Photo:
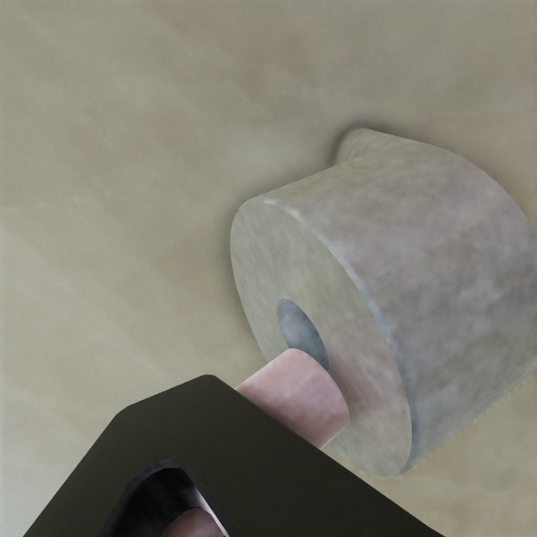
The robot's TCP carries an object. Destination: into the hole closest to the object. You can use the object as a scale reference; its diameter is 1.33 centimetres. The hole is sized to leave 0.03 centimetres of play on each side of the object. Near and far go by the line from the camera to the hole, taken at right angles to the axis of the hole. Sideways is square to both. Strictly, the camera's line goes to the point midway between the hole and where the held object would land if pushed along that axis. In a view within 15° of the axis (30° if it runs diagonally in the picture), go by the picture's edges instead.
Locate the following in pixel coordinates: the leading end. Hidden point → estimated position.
[317, 385]
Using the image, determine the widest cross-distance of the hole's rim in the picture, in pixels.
92 px
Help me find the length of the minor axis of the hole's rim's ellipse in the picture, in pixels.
33 px
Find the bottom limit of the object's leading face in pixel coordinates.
[346, 425]
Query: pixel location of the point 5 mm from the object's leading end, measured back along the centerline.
[291, 407]
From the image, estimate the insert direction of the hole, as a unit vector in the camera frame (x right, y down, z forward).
[0.84, -0.39, 0.37]
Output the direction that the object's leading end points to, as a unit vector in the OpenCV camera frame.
[0.78, -0.48, 0.40]
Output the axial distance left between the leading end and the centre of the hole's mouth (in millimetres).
2.5 mm
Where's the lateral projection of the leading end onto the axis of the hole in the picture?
[288, 346]
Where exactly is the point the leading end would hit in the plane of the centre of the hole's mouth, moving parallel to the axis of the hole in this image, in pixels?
[331, 377]
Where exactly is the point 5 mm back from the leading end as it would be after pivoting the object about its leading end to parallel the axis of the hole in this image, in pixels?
[288, 403]
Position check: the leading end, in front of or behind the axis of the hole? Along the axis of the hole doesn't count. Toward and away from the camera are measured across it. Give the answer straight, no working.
in front
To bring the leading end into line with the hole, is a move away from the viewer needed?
yes
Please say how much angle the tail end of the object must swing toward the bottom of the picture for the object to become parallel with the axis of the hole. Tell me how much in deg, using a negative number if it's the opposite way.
-6.6
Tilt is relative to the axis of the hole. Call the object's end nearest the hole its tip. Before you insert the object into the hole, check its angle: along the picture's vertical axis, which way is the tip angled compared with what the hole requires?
Up
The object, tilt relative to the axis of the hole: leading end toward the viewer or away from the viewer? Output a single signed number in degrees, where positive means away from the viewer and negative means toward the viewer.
0.7
